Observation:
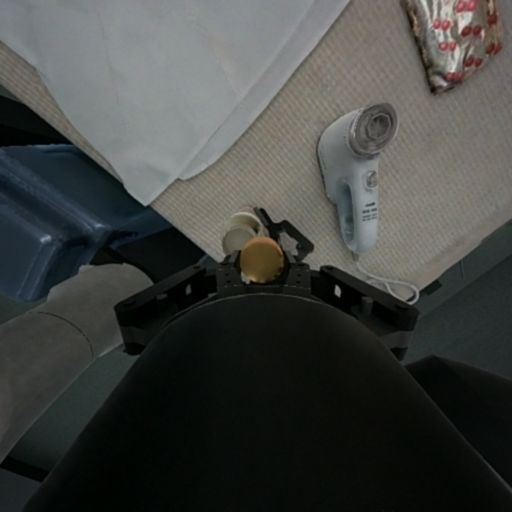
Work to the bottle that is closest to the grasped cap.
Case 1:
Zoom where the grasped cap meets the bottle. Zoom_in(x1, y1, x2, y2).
zoom_in(190, 190, 330, 330)
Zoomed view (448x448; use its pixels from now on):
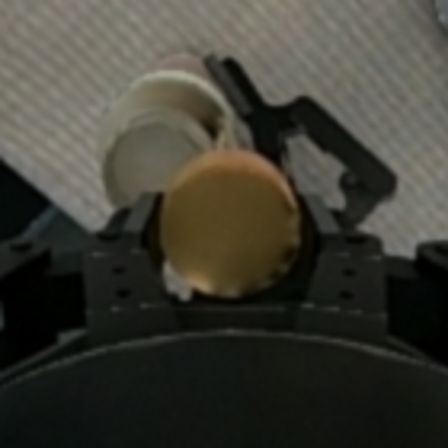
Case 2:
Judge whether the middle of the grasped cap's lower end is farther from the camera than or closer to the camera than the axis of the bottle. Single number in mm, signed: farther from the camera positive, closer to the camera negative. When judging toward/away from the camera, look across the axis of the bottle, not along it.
5.4
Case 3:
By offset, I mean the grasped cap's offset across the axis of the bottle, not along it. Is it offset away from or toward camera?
Away
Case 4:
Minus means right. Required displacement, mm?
24.4 mm
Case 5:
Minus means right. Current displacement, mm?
-24.4 mm
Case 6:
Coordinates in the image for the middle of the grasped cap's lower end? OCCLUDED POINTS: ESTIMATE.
[229, 213]
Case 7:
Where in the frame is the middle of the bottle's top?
[156, 177]
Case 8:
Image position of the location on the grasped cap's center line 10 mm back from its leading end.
[229, 223]
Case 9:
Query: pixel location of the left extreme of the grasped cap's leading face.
[164, 202]
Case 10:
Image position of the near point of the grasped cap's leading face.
[241, 149]
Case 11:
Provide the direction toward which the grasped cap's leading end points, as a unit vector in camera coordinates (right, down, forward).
[0.02, -0.31, 0.95]
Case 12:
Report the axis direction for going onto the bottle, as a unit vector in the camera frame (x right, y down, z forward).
[0.02, -0.32, 0.95]
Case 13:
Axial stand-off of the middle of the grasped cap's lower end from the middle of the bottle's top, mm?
Can't tell exactly from this far: about 0 to 14 mm. A closer look would help.
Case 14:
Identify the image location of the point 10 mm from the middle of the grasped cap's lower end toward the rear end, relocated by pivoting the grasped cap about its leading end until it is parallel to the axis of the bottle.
[229, 224]
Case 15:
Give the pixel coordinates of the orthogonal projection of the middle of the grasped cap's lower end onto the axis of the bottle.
[153, 183]
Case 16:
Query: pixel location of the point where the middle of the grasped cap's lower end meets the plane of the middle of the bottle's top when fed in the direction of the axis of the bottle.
[228, 206]
